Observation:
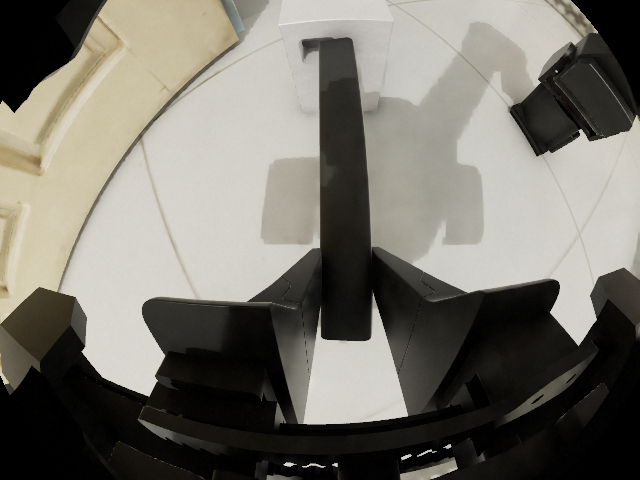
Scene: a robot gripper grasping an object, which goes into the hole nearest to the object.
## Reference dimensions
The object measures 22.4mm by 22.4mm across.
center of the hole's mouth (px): (318, 51)
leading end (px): (337, 50)
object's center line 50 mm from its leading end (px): (341, 103)
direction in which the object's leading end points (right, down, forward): [-0.01, -0.99, 0.11]
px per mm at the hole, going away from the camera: 1.0
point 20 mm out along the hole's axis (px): (318, 69)
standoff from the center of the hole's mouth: 2.9 mm
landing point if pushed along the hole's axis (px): (337, 48)
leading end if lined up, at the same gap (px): (318, 53)
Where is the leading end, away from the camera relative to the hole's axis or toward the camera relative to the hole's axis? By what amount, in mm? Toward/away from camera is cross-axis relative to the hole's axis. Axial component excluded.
toward, 2.0 mm
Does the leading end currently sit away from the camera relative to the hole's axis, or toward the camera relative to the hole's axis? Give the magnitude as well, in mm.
toward, 2.0 mm
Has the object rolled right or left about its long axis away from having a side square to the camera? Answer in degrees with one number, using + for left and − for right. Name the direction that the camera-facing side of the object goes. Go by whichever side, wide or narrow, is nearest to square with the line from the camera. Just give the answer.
7.2
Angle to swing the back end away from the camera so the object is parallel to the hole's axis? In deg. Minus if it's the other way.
0.8
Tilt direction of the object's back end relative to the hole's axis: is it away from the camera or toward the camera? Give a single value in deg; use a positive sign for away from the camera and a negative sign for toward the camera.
-0.8
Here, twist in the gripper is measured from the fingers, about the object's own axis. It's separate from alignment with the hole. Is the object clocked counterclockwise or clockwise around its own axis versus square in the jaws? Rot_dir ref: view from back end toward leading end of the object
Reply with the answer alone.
counterclockwise
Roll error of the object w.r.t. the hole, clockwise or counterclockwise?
counterclockwise
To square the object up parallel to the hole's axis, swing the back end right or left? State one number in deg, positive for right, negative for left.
0.9
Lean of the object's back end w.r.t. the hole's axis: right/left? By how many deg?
left, 0.9°
